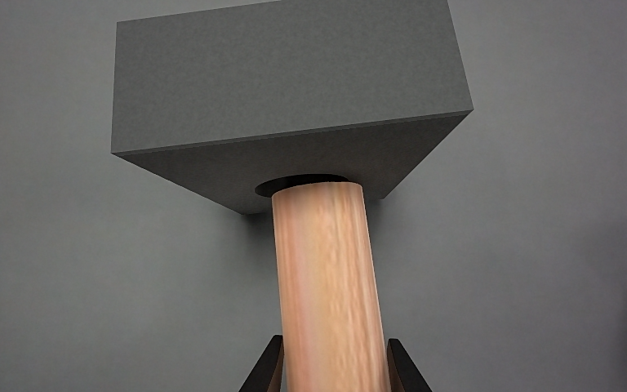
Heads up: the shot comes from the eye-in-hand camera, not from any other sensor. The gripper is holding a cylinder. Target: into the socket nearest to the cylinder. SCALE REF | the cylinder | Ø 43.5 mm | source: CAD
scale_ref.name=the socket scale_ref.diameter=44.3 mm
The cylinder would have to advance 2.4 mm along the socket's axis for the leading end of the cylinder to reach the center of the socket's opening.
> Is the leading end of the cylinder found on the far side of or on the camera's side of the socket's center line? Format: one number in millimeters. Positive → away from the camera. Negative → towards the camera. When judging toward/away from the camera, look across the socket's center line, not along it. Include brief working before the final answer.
Leading end at (316, 193), socket at (302, 187)
Gap along the axis ≈ 2.4 mm
Pushed straight in, it lands at (316, 188)
Its miss has a component of 2.0 px away from the camera
Scale that way ≈ 0.49 px/mm
Offset = 2.0 / 0.49 = 4.1 mm
=> 4.1
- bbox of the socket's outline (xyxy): [254, 173, 348, 198]
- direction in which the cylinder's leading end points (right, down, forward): [-0.11, -0.98, 0.19]
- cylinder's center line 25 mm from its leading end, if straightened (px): (322, 245)
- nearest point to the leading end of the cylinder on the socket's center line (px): (302, 192)
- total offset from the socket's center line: 7.8 mm
